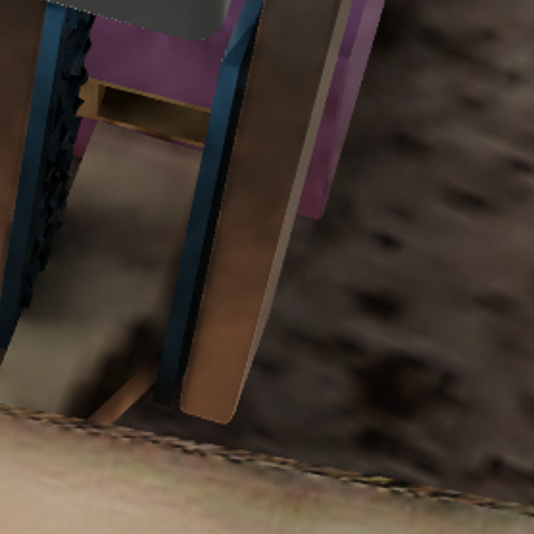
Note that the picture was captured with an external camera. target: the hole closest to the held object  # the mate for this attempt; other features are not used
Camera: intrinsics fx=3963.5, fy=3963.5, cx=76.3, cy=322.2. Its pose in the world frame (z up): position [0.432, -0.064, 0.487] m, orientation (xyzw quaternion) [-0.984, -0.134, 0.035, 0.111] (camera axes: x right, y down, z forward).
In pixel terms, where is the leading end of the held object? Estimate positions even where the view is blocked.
(166, 159)

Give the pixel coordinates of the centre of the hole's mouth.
(177, 120)

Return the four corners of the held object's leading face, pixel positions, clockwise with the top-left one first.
(97, 120), (242, 163), (234, 198), (90, 155)

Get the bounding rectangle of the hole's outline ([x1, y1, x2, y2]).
[96, 84, 259, 157]

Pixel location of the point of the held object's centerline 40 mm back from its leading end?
(75, 392)

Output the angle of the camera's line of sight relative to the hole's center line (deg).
61 degrees

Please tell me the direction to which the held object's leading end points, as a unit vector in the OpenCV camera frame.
[0.27, -0.68, 0.68]

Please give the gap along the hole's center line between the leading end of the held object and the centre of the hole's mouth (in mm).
5.1 mm

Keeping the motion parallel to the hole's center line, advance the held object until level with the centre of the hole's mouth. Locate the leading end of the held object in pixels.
(177, 123)

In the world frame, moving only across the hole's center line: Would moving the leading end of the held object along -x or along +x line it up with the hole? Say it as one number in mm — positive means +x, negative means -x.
0.0

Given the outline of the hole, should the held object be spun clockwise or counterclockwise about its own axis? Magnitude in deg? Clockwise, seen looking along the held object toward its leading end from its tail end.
Counterclockwise, 2 degrees

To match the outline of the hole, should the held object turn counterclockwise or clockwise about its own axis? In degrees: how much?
Counterclockwise, 2 degrees

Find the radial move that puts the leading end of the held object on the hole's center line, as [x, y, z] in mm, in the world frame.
[0.0, 0.2, 0.7]

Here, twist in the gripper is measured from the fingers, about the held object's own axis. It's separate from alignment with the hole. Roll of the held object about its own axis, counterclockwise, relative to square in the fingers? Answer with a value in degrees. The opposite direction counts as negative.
-1

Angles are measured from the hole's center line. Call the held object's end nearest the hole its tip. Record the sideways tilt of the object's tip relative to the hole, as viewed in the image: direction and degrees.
Right, 3°

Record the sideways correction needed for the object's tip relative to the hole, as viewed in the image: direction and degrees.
Left, 3°

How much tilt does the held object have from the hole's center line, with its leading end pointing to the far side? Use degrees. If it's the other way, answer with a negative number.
17

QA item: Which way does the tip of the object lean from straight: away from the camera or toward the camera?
The tip leans 17° away from the camera.

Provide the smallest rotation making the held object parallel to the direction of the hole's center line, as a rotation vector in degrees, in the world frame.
[17, 0, 1]

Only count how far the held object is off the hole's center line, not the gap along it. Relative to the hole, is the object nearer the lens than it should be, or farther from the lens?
Farther

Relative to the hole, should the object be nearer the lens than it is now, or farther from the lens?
Nearer

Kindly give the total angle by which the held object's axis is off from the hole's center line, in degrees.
17 degrees
